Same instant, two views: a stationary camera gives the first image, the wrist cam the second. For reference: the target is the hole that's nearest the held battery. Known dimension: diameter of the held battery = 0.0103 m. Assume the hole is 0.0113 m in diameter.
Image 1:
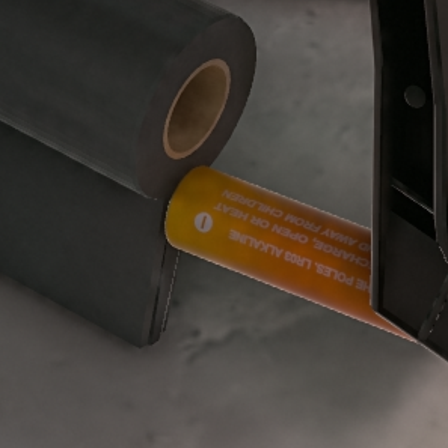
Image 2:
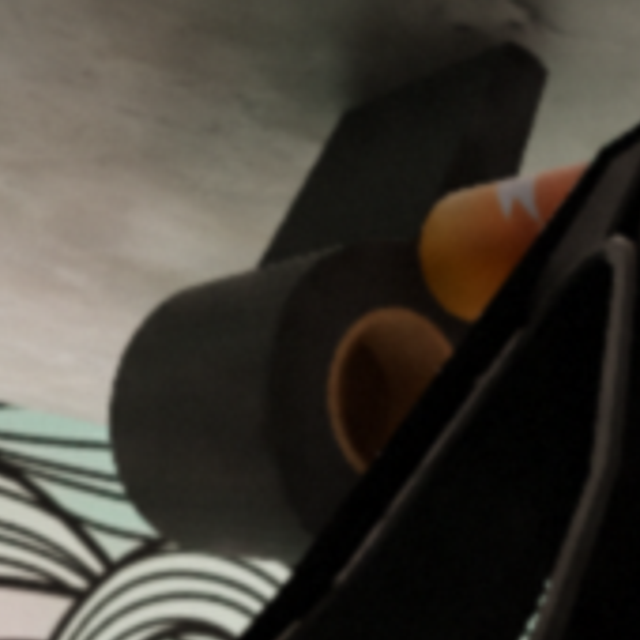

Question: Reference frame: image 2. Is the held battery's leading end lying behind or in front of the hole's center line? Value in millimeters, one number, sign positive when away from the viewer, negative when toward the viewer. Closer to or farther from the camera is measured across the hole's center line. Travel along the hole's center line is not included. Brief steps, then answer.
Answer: Image 2: leading end at (468,255), hole at (398,396)
Image 1: leading end at (184,204), hole at (197,109)
Let g be the gap along the axis, d the offset away from image 2's camera, and s the offset downward in image 2
s ≈ -9.5 mm
In image 2 it looks 7.0 mm out along the axis: 0.54 g + 0.84 d + 0.07 s = 7.0
In image 1 it looks 3.9 mm out along the axis: 0.9 g - 0.12 d - 0.42 s = 3.9
Solving: g = 1.0 mm, d = 8.5 mm
=> 8.5
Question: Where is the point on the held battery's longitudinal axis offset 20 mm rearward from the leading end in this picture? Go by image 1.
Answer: (330,261)
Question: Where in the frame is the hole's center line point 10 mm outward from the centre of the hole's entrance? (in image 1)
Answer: (267,145)
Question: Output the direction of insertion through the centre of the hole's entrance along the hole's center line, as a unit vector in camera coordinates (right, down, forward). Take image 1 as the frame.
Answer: [-0.85, -0.42, 0.32]
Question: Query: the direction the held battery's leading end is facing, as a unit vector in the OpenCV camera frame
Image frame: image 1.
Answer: [-0.89, -0.32, 0.33]
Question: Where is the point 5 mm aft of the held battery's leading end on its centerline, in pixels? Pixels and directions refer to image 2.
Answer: (500,250)
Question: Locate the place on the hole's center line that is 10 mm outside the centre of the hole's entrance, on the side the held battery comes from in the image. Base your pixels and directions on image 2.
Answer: (472,390)
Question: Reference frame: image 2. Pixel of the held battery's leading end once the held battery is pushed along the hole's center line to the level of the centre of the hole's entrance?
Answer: (461,257)
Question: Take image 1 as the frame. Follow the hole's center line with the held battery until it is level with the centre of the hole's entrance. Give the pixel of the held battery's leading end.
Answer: (177,200)
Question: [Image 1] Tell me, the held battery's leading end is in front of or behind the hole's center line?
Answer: behind
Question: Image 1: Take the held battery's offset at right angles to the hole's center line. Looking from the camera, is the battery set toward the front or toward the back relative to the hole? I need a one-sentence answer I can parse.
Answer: It is set toward the back.
